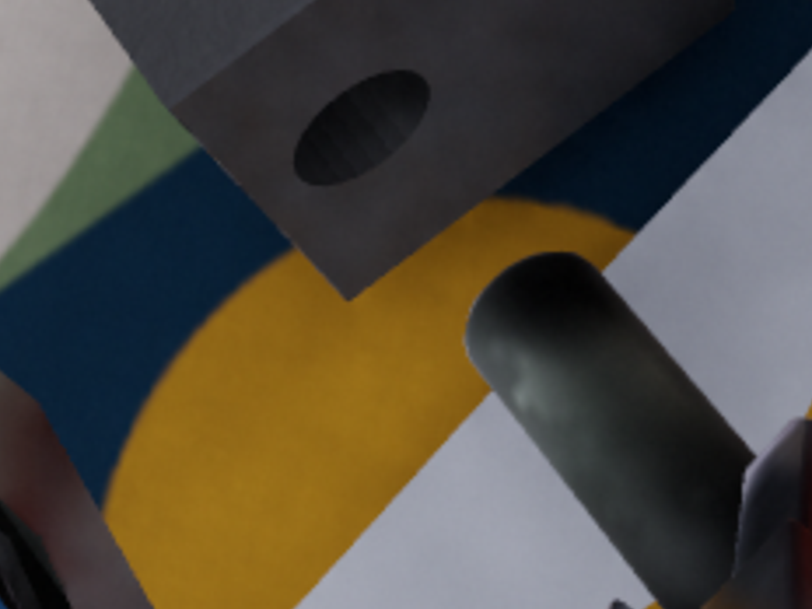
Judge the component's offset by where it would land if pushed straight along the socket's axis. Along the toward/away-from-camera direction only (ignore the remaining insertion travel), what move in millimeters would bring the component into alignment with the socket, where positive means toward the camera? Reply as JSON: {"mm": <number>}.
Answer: {"mm": 1.8}
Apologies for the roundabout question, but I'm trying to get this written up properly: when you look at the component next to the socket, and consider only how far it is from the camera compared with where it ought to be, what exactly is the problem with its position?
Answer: It's too far from the camera
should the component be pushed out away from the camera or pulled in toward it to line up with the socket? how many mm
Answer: pulled in toward the camera, 1.8 mm
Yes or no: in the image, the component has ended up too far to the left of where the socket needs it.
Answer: No
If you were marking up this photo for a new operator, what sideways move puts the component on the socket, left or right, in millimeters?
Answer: Left, 2.1 mm
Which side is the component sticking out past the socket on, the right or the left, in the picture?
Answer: right
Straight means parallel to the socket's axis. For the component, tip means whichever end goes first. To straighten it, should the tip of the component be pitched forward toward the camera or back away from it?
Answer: The tip should be pitched forward toward the camera.
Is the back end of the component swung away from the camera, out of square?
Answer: No
